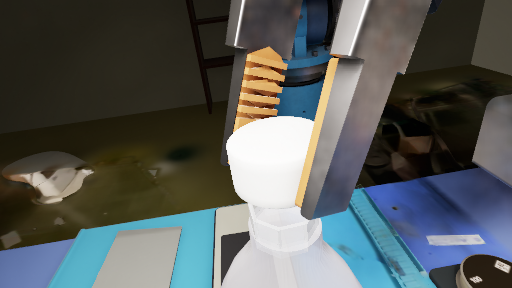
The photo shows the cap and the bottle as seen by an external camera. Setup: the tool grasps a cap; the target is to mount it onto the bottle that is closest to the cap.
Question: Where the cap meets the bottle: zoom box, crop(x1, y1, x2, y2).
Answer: crop(210, 120, 370, 280)
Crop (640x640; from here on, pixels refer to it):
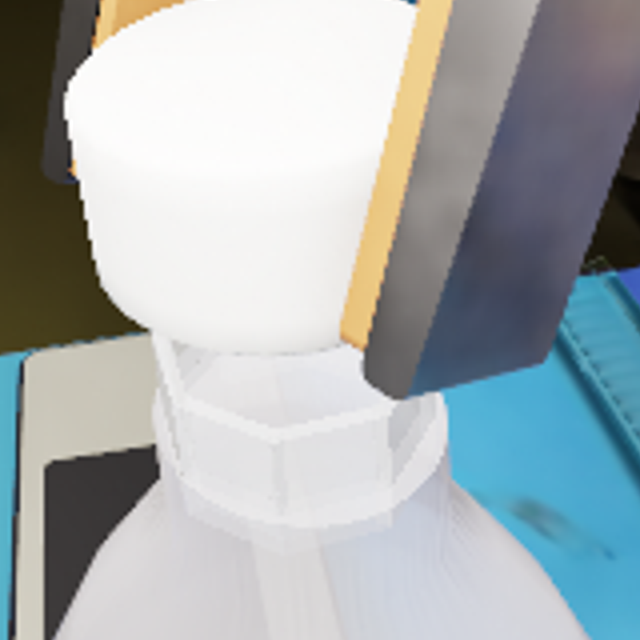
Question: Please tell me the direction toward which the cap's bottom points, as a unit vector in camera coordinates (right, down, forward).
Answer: [0.13, 0.88, 0.46]
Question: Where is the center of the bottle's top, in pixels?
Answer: (290, 338)
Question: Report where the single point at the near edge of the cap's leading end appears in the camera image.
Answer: (294, 365)
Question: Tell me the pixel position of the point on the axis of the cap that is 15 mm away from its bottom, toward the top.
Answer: (264, 73)
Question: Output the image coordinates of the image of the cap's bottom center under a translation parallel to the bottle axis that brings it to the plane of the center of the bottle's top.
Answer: (293, 359)
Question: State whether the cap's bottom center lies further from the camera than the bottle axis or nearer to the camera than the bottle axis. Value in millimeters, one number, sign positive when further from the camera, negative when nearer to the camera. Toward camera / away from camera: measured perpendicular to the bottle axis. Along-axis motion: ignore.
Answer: -2.8
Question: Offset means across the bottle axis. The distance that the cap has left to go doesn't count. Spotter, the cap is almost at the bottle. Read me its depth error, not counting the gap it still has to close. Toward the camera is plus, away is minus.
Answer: +2.8 mm
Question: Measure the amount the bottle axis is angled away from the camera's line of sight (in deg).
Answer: 50°
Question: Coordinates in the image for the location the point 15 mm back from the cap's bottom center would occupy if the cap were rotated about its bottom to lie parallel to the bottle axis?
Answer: (267, 73)
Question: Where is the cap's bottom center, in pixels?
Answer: (282, 239)
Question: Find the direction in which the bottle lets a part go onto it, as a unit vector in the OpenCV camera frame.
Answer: [0.12, 0.88, 0.46]
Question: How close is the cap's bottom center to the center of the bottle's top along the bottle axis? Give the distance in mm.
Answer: 12.4 mm
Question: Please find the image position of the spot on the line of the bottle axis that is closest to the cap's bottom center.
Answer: (279, 220)
